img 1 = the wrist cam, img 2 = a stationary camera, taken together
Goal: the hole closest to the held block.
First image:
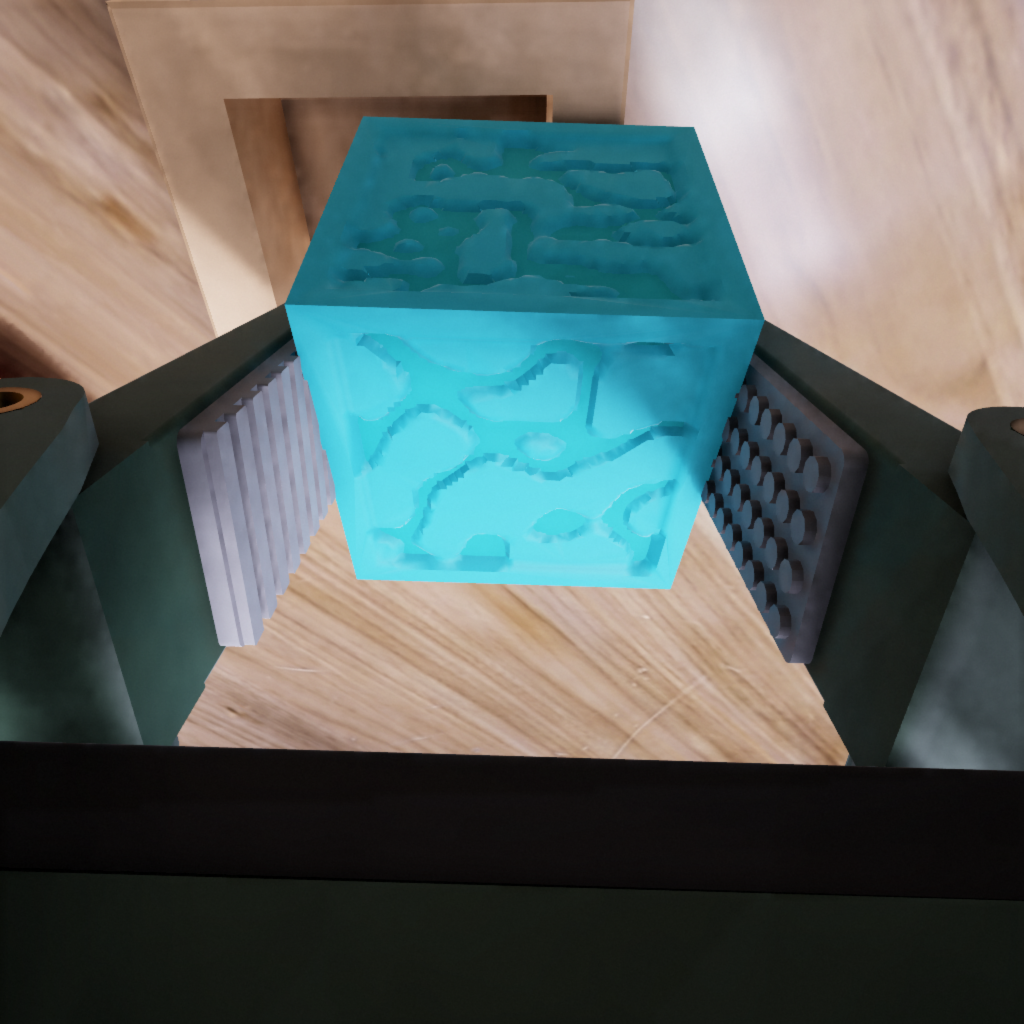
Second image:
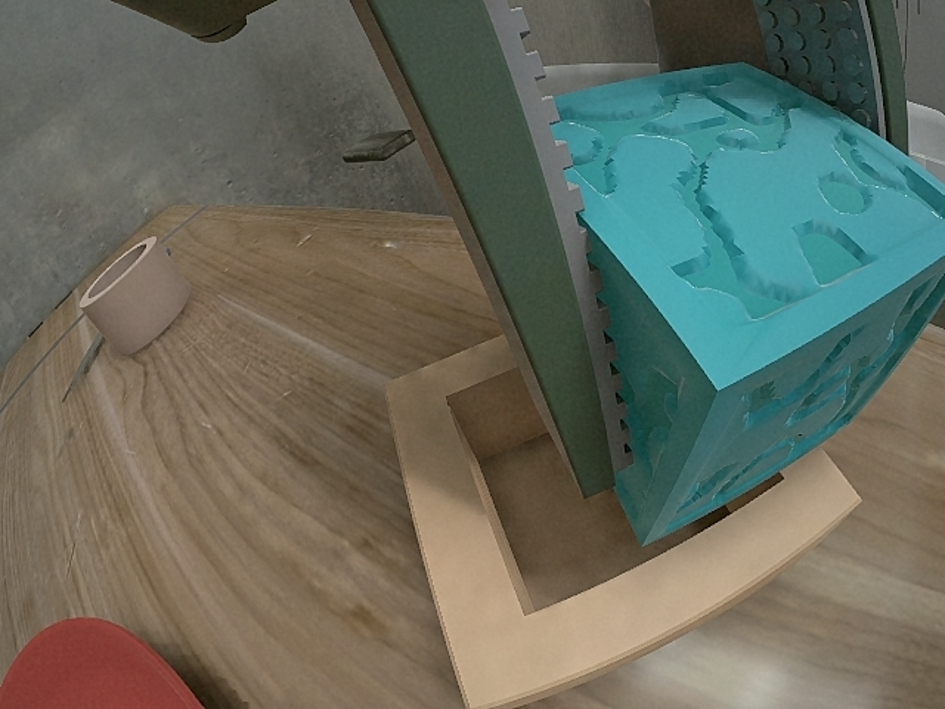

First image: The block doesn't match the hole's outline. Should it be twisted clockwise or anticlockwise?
anticlockwise
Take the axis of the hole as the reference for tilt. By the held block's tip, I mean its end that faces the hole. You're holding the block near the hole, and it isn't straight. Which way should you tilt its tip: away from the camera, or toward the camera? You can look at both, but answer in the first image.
away
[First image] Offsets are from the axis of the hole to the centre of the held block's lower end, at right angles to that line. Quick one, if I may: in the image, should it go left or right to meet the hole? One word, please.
left
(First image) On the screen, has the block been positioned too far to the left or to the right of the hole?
It has been positioned too far to the right.
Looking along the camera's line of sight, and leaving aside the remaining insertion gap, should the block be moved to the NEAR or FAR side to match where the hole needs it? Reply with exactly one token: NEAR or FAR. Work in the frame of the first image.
FAR
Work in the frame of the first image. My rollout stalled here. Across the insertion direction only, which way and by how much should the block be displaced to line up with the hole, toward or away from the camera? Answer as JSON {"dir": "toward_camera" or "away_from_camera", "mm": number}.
{"dir": "away_from_camera", "mm": 4}
